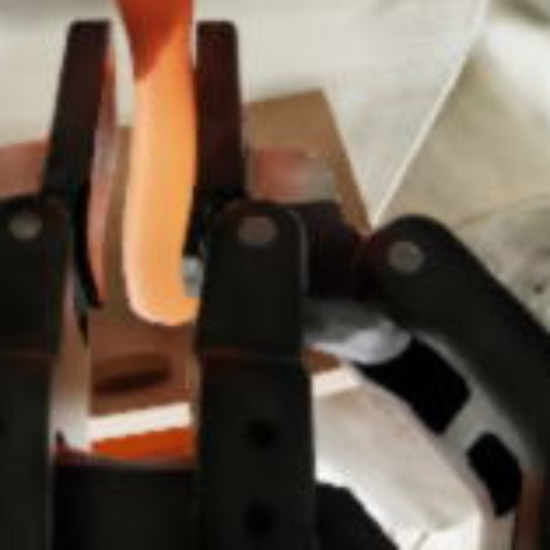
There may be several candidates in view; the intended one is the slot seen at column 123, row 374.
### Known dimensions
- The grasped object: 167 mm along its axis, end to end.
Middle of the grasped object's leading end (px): x=176, y=313
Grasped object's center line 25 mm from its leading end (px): x=171, y=263
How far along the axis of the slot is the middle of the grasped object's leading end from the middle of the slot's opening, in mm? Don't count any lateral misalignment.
Unclear at this size: roughly 0 to 21 mm. A closer look would help.
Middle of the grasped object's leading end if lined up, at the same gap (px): x=117, y=360
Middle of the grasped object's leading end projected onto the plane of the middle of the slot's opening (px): x=178, y=329
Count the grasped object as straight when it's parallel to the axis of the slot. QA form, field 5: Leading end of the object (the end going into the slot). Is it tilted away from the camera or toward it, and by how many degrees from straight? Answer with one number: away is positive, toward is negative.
-10°
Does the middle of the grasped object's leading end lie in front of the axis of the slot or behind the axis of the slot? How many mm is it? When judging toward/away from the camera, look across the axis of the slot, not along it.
Behind, 8.9 mm
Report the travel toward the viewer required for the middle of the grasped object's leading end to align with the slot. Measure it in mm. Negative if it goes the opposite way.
8.9
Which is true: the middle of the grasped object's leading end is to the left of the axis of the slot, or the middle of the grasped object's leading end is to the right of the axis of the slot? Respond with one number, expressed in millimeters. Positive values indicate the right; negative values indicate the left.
17.6
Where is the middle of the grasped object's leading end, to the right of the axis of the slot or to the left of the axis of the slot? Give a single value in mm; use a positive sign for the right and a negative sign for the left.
17.6
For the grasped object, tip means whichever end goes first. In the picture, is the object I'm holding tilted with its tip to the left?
Yes
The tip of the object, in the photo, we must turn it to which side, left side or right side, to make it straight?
right
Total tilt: 10 degrees
